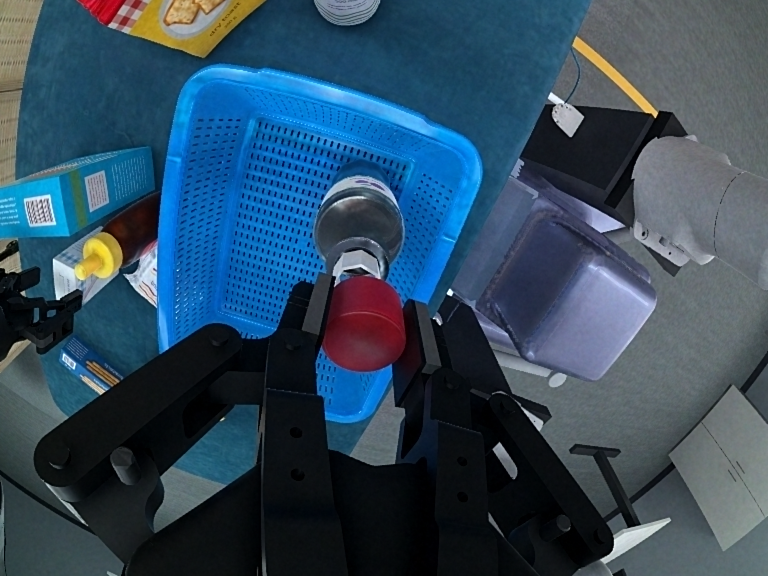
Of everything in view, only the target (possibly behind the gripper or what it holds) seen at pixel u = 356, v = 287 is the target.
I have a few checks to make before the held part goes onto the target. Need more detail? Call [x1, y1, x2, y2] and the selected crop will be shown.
[290, 190, 450, 350]
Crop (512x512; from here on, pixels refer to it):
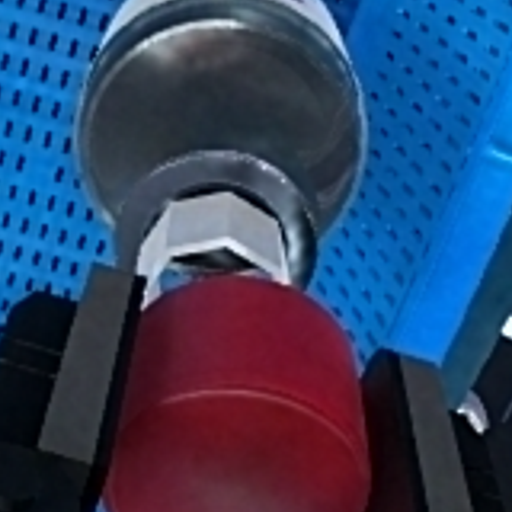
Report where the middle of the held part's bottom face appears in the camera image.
[235, 380]
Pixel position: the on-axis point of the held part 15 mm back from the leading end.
[234, 460]
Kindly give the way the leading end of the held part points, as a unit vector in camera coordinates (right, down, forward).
[-0.04, -0.54, 0.84]
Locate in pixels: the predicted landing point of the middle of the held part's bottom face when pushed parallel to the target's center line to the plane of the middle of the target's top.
[235, 264]
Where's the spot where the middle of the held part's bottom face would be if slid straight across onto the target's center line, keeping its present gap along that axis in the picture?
[209, 431]
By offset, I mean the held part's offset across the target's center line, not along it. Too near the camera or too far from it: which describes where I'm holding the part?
Too near the camera.
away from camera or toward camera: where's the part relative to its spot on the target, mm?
toward camera, 7.6 mm
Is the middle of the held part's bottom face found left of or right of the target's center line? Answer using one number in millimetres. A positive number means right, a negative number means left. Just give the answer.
3.2
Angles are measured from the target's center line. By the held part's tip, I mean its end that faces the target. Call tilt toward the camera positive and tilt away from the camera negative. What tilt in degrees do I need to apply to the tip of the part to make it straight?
-4°
